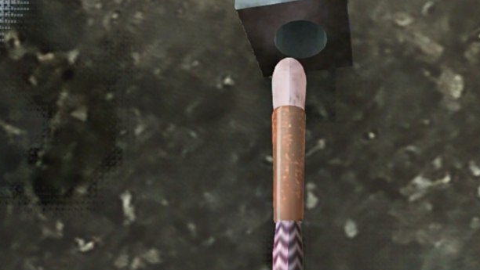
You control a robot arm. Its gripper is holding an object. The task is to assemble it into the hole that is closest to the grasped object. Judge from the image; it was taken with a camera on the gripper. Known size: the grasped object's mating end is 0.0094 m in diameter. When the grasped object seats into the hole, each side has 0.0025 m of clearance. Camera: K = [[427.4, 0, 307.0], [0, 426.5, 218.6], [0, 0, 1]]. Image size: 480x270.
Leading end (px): [289, 59]
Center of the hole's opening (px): [300, 40]
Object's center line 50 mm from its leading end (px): [288, 235]
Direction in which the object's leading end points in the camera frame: [0.00, -0.99, 0.16]
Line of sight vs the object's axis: 60°
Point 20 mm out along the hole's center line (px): [301, 101]
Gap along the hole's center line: 3.6 mm
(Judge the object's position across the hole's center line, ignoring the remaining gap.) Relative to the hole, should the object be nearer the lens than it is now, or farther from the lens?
Nearer
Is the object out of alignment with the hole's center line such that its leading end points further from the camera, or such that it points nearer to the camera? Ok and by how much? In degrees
Nearer, 10°
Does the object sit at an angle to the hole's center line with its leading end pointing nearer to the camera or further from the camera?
Nearer
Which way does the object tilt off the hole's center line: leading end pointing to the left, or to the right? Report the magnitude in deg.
Right, 1°
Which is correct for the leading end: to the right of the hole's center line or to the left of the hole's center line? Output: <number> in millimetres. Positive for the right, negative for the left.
-3.2
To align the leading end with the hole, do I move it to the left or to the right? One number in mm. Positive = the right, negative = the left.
3.2
